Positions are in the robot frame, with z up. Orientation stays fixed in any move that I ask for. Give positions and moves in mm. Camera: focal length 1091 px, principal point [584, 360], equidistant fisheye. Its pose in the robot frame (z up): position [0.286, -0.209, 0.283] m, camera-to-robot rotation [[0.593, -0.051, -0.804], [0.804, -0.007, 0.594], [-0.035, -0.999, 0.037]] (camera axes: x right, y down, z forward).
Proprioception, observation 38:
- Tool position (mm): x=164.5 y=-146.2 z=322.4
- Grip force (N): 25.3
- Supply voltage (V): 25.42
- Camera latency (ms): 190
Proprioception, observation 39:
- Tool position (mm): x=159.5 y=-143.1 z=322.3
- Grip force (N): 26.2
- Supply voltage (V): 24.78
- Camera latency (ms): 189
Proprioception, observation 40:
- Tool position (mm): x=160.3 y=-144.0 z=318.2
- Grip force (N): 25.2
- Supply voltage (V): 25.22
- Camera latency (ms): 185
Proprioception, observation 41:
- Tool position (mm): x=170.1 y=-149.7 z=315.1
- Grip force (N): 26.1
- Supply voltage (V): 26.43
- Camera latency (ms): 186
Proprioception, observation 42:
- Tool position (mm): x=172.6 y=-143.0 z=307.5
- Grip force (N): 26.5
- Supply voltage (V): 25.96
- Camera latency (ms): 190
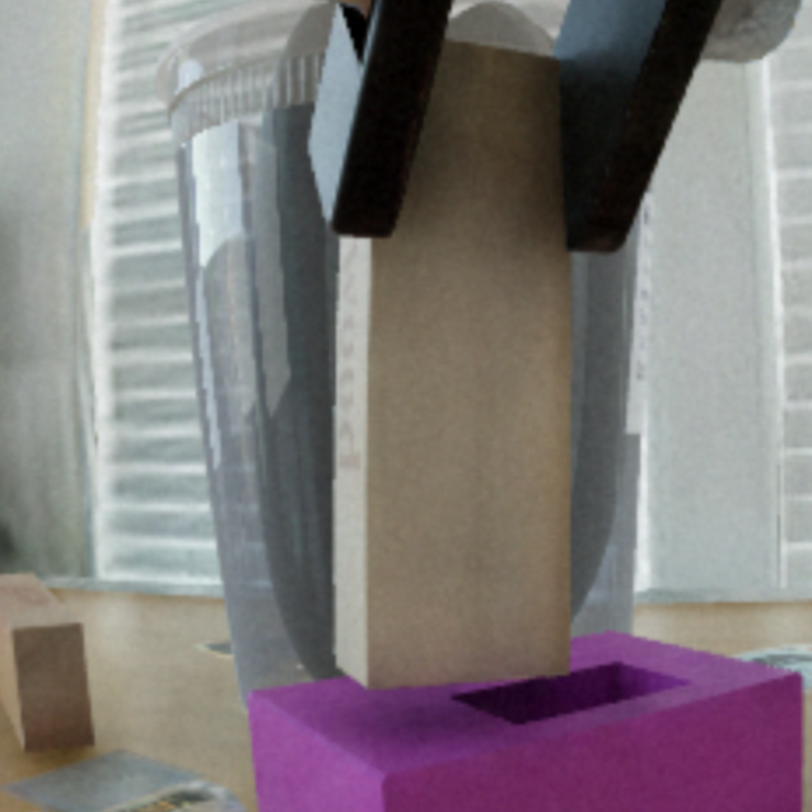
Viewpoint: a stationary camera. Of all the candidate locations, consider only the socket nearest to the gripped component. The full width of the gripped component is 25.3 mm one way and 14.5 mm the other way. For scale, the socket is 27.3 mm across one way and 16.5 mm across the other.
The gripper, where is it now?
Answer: x=172.6 y=-143.0 z=307.5

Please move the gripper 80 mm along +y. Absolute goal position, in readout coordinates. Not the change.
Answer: x=172.6 y=-63.0 z=307.5

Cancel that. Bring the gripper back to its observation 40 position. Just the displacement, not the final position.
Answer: x=-12.3 y=-1.0 z=10.7

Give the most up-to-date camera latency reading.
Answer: 190 ms
